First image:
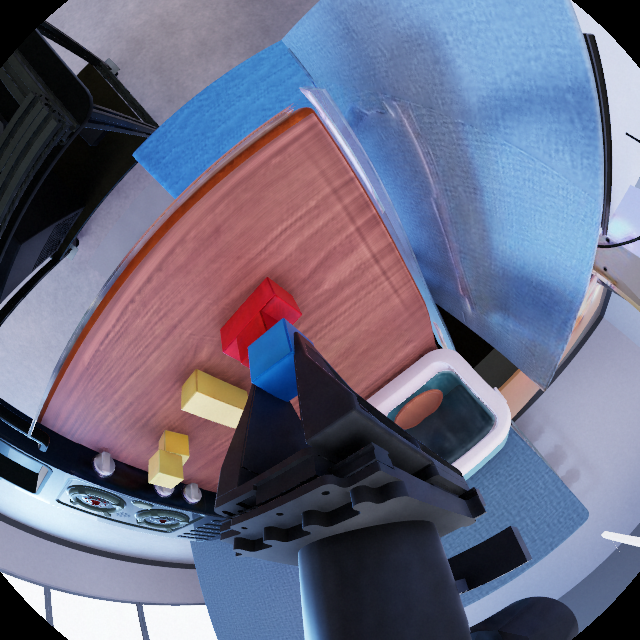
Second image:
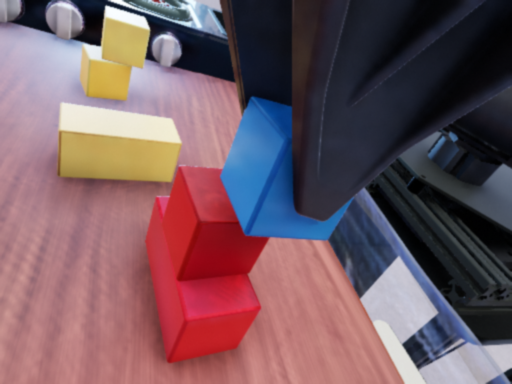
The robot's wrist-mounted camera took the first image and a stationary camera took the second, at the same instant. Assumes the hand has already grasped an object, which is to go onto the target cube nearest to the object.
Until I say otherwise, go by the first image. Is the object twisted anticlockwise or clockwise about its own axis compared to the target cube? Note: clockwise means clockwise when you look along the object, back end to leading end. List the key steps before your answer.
Across its leading end, its midline runs from [263, 358] to [299, 330]
Matched to the target cube, that would run from [264, 359] to [297, 329]
So it's rolled about 5° clockwise
=> Clockwise
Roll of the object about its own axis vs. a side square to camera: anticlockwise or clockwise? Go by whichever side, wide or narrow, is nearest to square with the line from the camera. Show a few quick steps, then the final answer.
Across its leading end, its midline runs from [263, 358] to [299, 330]
Square to the camera, that would run from [256, 349] to [304, 339]
So it's rolled about 32° anticlockwise
=> Anticlockwise
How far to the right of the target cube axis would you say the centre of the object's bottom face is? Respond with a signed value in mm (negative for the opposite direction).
8.4
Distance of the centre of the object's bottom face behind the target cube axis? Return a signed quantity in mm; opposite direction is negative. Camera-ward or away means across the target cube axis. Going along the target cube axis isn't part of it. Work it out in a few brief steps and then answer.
The first image: leading end at [280, 344], target cube at [271, 358]
The second image: leading end at [270, 208], target cube at [228, 192]
Let g be the gap along the axis, d the offset away from the first image's camera, and s the offset to the right in the first image
s ≈ 8.4 mm
In the first image it looks -6.4 mm out along the axis: 0.68 g + 0.73 d - 0.02 s = -6.4
In the second image it looks 14.3 mm across the axis (right is positive): -1.0 d - 0.03 s = 14.3
Solving: g = 6.5 mm, d = -14.6 mm
=> -14.6
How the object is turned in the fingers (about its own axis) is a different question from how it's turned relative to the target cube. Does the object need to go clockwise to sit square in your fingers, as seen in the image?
No
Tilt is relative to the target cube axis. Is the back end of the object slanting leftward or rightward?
It slants leftward.
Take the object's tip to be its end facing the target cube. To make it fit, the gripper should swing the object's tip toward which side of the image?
Left
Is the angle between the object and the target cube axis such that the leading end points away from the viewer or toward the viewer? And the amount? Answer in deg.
Toward, 1 degree
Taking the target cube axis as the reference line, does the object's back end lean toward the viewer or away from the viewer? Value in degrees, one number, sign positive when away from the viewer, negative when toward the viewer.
1
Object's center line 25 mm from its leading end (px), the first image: [287, 374]
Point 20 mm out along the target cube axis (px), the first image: [278, 380]
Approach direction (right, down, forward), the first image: [-0.34, -0.54, 0.77]
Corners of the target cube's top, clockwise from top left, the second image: [177, 163], [251, 169], [281, 222], [198, 223]
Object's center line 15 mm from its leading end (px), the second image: [289, 168]
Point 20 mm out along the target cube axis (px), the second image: [248, 144]
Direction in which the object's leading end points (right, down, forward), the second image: [-0.35, 0.81, 0.47]
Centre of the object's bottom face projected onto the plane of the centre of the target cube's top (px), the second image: [263, 222]
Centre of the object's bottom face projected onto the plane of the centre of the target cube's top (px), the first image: [278, 338]
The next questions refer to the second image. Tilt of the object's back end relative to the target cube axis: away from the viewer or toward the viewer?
Away
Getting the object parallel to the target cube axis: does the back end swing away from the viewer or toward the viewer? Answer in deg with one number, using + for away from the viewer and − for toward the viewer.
-5
